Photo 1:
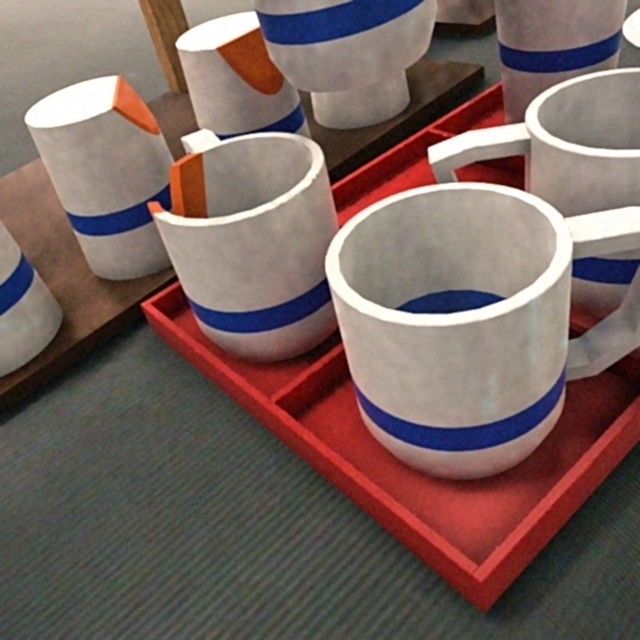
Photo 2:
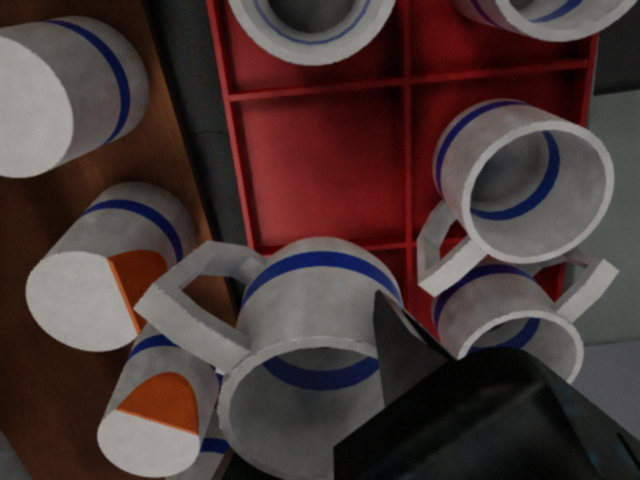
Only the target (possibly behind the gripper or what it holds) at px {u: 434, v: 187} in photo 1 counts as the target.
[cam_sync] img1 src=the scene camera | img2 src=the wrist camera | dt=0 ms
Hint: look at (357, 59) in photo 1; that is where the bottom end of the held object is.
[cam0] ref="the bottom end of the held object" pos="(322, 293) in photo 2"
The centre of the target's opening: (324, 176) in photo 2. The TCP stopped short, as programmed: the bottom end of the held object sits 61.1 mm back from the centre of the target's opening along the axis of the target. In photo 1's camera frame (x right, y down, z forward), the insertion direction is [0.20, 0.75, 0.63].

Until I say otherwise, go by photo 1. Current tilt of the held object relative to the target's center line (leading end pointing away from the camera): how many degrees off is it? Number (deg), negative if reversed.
1
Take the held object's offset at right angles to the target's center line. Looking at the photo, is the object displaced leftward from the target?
Yes
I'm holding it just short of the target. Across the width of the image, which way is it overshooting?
To the left.
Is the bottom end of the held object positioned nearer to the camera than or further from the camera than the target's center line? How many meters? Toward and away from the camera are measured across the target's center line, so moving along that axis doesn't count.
0.0139 m nearer
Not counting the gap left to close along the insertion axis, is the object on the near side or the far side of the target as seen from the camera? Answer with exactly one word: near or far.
near
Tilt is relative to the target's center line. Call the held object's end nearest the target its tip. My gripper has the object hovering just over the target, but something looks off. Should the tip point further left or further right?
Further left.
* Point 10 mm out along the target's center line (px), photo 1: (432, 165)
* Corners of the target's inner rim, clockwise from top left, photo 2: (229, 101), (404, 84), (406, 242), (255, 256)
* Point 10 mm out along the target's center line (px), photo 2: (324, 183)
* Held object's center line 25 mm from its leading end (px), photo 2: (322, 337)
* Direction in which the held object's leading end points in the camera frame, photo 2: [0.00, -0.48, 0.88]
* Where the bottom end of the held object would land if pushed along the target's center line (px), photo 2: (319, 227)
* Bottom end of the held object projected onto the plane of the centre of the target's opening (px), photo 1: (383, 214)
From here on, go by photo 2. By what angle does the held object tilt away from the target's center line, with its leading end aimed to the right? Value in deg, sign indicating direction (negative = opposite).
1
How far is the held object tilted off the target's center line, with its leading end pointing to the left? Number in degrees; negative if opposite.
-1
